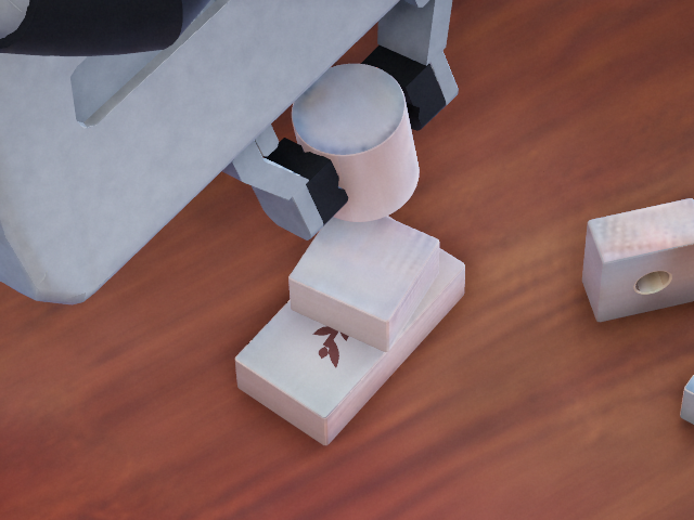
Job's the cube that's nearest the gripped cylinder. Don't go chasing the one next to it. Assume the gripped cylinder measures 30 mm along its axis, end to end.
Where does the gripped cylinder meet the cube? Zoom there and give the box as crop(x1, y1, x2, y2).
crop(160, 0, 580, 420)
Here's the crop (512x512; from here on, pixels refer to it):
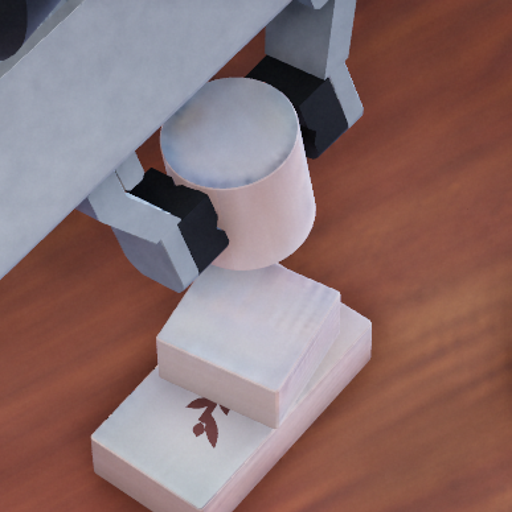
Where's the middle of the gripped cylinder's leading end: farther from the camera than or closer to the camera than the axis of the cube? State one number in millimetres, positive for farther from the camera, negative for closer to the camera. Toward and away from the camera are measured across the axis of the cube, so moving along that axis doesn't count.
15.8
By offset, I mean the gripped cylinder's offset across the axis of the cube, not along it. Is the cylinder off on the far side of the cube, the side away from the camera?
Yes
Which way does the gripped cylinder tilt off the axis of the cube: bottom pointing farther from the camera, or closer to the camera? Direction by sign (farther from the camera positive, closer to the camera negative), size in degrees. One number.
1
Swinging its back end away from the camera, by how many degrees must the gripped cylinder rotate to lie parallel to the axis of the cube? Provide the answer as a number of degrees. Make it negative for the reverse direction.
1
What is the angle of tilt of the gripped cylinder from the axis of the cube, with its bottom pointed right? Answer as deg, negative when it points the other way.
7
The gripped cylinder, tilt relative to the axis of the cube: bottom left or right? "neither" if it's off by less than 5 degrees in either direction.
right
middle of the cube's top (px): (248, 314)
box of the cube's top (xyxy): [153, 238, 343, 393]
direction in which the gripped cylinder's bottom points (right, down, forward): [0.14, 0.55, 0.82]
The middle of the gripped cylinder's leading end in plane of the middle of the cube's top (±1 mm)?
no
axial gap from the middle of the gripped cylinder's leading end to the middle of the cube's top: 14.4 mm
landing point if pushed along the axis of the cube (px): (249, 254)
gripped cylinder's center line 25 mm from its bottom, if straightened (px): (246, 144)
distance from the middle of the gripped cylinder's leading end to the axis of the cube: 15.8 mm
